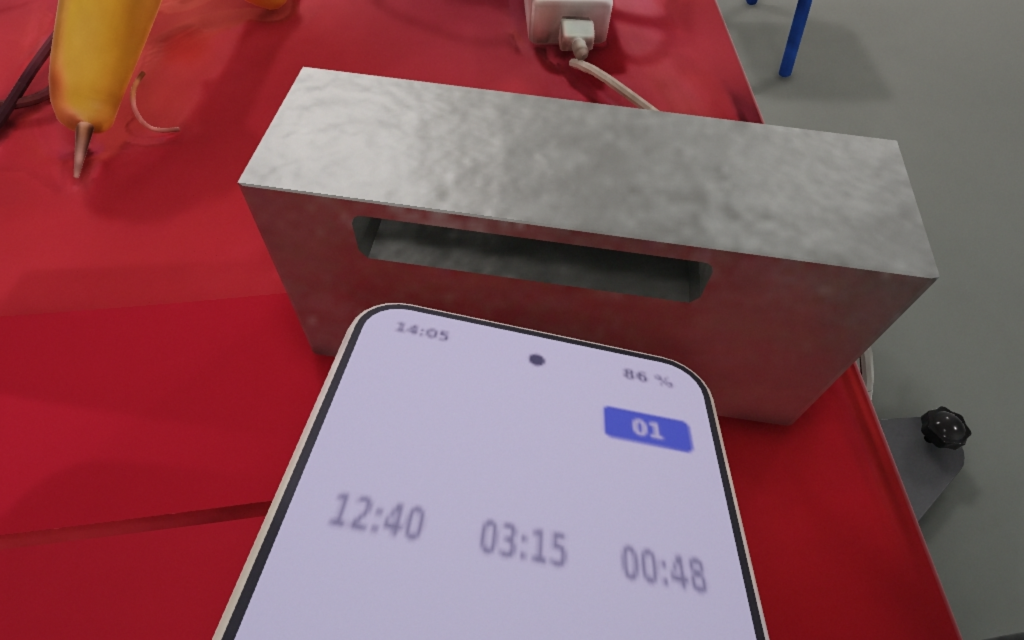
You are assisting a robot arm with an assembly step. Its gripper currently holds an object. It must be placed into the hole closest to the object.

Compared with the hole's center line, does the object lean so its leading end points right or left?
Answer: Left

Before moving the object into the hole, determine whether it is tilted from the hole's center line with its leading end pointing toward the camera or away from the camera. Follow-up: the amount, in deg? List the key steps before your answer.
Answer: If it were straight, the object would be seen about 58° from end-on
It's seen about 42° from end-on
Its tail end leans 58 - 42 = 16° toward the camera, so its leading end points away from the camera
Final answer: 16° away

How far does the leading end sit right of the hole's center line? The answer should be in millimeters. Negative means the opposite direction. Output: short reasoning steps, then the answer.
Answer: Leading end at (533, 343), hole at (528, 260)
Gap along the axis ≈ 19.1 mm
Pushed straight in, it lands at (543, 278)
Its miss has a component of 17.6 px right
Scale that way ≈ 4.13 px/mm
Offset = 17.6 / 4.13 = 4.3 mm
Final answer: 4.3

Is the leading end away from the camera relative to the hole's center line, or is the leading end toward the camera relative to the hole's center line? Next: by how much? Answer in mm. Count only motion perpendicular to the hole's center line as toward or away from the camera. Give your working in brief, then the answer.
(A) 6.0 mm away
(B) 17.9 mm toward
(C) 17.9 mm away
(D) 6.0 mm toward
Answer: Leading end at (533, 343), hole at (528, 260)
Gap along the axis ≈ 19.1 mm
Pushed straight in, it lands at (543, 278)
Its miss has a component of 15.5 px away from the camera
Scale that way ≈ 2.6 px/mm
Offset = 15.5 / 2.6 = 6.0 mm
Final answer: A

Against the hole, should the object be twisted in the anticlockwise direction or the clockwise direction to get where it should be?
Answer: anticlockwise

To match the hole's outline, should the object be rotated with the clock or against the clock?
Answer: against

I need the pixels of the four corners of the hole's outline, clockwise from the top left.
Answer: (349, 214), (716, 264), (697, 303), (360, 257)

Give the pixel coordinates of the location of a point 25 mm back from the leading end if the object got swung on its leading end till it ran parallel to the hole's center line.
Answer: (518, 445)
